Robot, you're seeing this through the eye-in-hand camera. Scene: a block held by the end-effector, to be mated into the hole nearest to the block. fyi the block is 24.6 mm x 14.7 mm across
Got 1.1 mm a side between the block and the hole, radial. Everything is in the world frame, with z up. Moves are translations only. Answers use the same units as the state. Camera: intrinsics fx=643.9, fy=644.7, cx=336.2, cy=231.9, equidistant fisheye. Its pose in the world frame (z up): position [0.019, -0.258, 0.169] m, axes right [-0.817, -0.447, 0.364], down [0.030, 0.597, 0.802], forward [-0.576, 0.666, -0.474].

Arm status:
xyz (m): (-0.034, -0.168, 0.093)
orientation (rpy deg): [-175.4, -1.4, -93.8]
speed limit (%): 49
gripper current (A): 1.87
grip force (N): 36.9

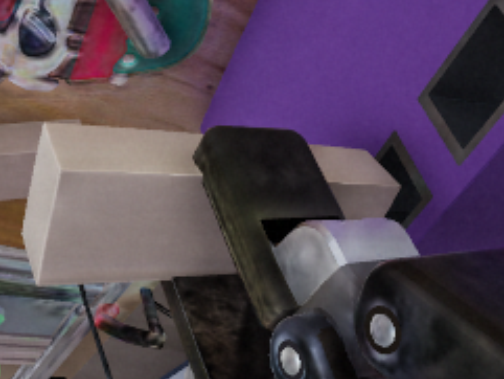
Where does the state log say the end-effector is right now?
(-0.034, -0.168, 0.093)

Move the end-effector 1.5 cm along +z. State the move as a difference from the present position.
(0.000, 0.000, 0.015)

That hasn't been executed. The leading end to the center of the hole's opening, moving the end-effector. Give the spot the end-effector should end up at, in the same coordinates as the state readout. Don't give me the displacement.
(-0.041, -0.167, 0.091)
